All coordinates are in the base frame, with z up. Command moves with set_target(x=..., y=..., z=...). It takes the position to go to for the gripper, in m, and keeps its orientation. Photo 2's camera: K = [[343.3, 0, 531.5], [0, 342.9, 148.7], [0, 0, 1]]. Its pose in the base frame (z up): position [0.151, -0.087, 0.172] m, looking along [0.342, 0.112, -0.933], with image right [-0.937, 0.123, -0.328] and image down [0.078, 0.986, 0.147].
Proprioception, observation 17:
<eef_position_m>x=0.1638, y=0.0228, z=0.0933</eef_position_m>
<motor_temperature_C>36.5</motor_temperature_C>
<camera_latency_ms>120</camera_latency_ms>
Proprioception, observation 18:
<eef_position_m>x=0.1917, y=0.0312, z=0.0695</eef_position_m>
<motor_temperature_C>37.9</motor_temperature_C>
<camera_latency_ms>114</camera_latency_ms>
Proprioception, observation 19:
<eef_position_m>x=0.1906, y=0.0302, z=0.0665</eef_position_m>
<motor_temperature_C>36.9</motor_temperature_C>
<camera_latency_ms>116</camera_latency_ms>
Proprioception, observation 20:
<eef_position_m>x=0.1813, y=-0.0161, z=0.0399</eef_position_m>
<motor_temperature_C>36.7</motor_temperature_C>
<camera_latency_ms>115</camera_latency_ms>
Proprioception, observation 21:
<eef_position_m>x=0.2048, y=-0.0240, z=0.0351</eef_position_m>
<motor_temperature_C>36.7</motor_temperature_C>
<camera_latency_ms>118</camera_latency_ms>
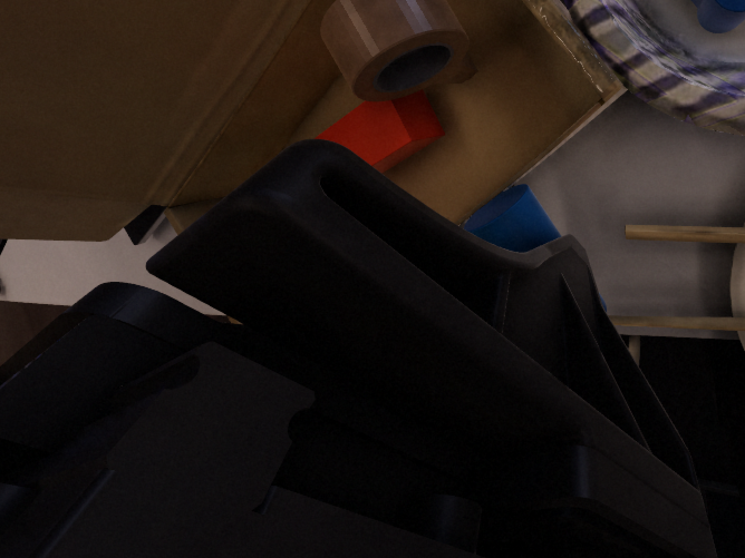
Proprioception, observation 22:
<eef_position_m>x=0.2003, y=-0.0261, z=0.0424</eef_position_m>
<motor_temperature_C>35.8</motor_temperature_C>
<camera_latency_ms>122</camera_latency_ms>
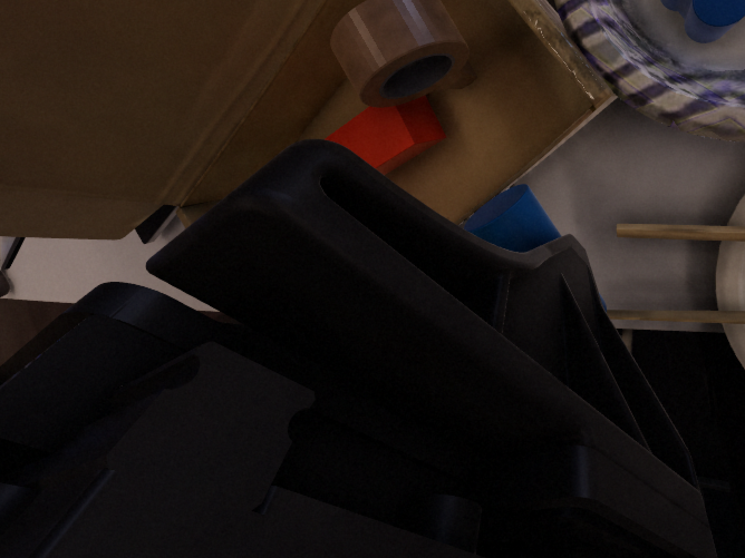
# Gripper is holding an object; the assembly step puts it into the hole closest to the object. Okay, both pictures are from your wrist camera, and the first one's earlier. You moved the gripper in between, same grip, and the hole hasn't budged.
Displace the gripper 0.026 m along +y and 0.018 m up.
set_target(x=0.2003, y=-0.0001, z=0.0604)
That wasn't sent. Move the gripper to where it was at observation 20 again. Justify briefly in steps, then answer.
Now at x=0.2003, y=-0.0261, z=0.0424
Move by x=-0.0190, y=0.0100, z=-0.0025
x: 0.2003 - 0.0190 = 0.1813
y: -0.0261 + 0.0100 = -0.0161
z: 0.0424 - 0.0025 = 0.0399
Final answer: set_target(x=0.1813, y=-0.0161, z=0.0399)
